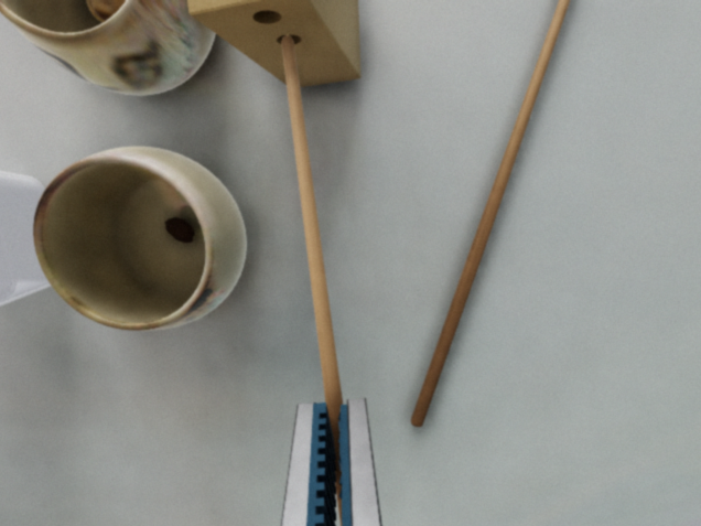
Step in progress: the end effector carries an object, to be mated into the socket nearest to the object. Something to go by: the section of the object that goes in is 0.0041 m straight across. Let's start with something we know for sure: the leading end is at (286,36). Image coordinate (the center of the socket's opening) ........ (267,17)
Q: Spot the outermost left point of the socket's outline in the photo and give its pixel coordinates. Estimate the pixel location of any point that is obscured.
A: (252,17)
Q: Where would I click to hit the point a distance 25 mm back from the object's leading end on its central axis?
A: (298,123)
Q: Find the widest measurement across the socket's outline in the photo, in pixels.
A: 29
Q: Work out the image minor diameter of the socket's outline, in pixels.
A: 13
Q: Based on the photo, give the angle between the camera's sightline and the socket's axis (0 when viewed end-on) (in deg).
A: 68
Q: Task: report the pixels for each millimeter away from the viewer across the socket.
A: 1.6
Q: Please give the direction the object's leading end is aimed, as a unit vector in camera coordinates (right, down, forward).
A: [-0.13, -0.99, -0.12]
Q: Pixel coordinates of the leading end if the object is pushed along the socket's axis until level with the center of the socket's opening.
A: (285,20)
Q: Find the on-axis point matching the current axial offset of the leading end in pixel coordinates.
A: (268,33)
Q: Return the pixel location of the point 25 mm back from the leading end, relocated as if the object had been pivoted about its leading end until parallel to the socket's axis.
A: (294,127)
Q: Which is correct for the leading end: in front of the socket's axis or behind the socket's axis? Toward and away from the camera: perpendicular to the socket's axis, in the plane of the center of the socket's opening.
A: Behind
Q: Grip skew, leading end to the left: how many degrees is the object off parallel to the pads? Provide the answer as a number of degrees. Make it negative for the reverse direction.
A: 1
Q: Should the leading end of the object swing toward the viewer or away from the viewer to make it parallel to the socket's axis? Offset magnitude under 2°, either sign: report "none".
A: Toward
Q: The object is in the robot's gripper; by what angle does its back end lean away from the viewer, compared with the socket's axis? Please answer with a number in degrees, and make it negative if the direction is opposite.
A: -10
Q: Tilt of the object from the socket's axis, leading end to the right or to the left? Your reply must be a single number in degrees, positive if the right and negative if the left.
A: -3
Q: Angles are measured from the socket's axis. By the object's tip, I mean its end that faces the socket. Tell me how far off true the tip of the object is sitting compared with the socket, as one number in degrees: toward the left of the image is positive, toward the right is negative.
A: 3°
